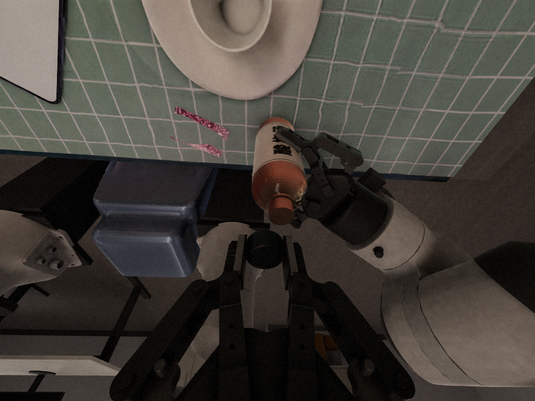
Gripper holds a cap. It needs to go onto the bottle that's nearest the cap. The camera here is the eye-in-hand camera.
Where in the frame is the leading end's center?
(264, 242)
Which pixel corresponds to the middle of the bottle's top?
(281, 216)
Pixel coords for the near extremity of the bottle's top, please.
(281, 207)
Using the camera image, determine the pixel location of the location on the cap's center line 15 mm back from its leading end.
(264, 256)
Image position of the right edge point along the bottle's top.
(294, 216)
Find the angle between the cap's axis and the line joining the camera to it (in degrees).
47.0°
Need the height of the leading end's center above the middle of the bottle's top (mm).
31.3 mm
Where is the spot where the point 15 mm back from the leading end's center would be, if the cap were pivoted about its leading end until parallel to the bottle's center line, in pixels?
(264, 258)
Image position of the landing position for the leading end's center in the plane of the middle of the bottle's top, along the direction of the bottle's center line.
(265, 216)
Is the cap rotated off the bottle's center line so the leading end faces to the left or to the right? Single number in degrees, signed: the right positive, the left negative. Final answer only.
-0.5
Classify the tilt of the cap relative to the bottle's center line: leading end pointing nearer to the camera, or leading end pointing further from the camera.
Further
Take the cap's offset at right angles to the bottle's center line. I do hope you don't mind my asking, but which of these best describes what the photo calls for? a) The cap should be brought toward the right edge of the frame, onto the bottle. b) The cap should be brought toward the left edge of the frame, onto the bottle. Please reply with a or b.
a
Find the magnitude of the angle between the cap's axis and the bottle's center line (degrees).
6.8°
